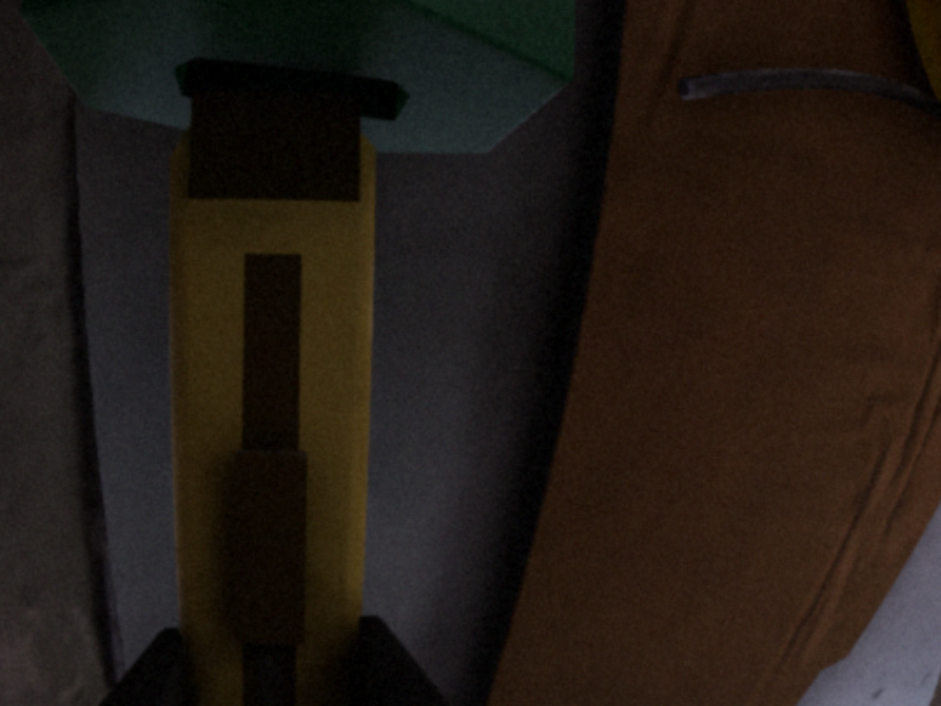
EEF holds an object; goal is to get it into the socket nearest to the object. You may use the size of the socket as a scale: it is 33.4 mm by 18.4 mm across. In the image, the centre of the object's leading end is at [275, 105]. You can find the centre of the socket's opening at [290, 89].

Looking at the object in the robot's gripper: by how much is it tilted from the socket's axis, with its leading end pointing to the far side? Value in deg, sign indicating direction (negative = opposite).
0

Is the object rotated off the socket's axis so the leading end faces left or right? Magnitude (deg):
left, 6°

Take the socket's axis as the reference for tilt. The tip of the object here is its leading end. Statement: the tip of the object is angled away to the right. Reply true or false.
false

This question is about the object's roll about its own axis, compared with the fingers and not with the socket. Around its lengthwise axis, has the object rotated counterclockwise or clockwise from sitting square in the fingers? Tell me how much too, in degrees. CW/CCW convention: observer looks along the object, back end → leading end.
clockwise, 1°

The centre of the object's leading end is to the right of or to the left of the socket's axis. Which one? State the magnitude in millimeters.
left, 1.9 mm

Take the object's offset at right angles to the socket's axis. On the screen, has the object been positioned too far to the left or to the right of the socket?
It has been positioned too far to the left.

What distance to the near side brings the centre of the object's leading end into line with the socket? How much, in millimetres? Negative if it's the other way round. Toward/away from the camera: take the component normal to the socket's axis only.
-4.3

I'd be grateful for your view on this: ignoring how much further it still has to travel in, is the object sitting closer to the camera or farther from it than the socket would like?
closer
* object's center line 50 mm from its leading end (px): [269, 469]
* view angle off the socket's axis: 71°
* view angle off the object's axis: 73°
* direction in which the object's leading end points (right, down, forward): [0.01, -1.00, -0.04]
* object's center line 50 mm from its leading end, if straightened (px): [233, 468]
